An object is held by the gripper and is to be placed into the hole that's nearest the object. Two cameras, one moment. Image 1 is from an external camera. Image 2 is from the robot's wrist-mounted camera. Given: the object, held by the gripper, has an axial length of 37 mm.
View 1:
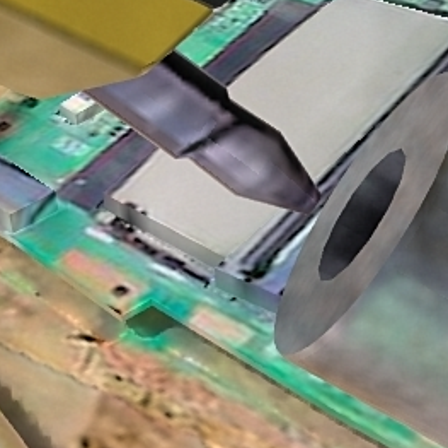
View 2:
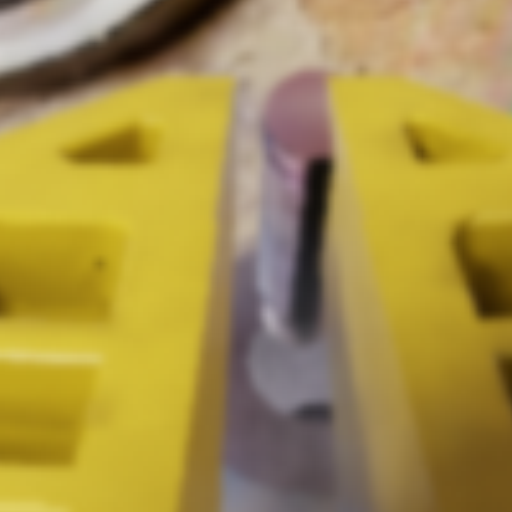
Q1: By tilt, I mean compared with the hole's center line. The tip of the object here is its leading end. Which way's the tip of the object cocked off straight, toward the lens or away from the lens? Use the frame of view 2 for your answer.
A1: Away
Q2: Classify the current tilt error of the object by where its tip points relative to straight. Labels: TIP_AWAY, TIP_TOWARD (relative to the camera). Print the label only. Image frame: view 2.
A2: TIP_AWAY
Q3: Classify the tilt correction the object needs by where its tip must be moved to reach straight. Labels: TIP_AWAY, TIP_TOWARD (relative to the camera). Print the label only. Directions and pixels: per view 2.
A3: TIP_TOWARD
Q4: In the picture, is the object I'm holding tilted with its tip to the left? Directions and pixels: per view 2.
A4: Yes
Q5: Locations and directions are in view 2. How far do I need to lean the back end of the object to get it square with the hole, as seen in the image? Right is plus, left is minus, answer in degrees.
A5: -4°
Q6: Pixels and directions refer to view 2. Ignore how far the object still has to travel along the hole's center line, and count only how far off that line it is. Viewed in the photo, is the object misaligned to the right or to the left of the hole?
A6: Left
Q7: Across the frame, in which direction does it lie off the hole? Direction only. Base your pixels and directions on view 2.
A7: left
